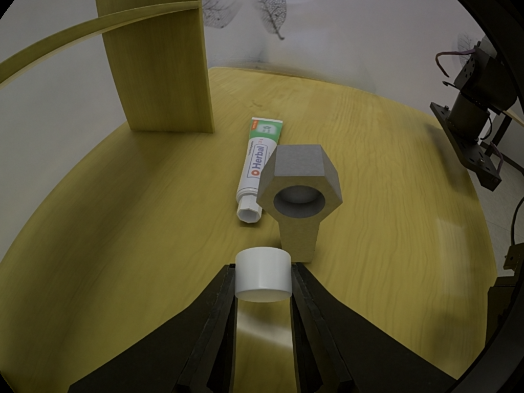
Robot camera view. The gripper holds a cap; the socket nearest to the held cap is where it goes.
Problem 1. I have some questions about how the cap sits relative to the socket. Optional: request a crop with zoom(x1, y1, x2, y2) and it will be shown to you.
zoom(180, 160, 360, 340)
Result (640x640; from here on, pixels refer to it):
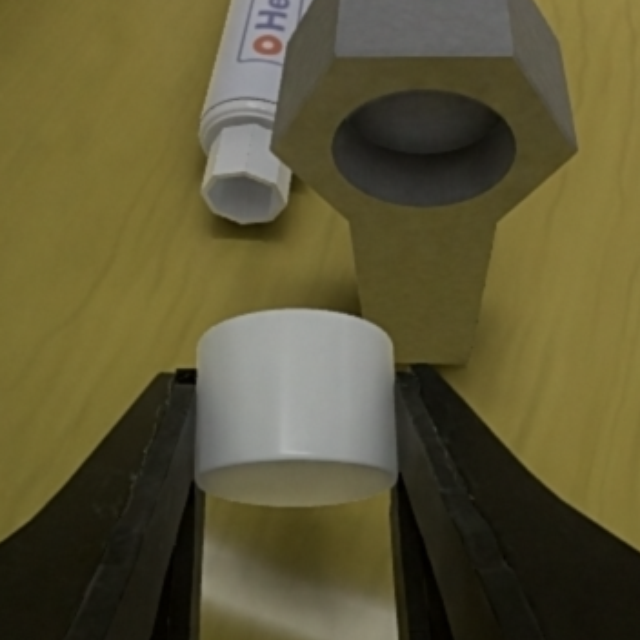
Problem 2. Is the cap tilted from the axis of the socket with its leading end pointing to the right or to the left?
left
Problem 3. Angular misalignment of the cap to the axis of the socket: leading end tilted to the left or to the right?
left
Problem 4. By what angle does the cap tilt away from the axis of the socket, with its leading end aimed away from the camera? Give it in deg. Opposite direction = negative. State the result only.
-0.4
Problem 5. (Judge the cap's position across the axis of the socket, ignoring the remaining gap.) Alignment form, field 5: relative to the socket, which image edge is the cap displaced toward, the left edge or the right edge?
Left edge
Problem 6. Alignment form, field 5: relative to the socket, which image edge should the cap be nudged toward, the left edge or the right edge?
Right edge
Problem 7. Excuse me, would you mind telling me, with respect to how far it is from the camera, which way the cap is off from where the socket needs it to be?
Too far from the camera
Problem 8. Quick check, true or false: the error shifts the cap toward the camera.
False
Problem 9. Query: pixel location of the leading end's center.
[295, 351]
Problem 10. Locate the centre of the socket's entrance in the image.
[423, 153]
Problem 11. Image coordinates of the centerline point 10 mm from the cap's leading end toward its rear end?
[295, 423]
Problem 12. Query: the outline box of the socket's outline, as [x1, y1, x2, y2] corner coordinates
[331, 89, 516, 207]
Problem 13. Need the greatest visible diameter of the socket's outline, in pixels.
184
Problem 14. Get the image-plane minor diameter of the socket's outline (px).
117
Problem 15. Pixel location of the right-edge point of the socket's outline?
[514, 158]
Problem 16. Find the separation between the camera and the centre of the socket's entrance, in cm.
11.2 cm
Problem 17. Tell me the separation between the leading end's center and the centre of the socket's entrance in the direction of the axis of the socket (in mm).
29.2
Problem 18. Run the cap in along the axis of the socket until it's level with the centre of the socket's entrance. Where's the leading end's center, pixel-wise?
[315, 172]
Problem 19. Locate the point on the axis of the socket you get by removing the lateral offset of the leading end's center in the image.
[421, 339]
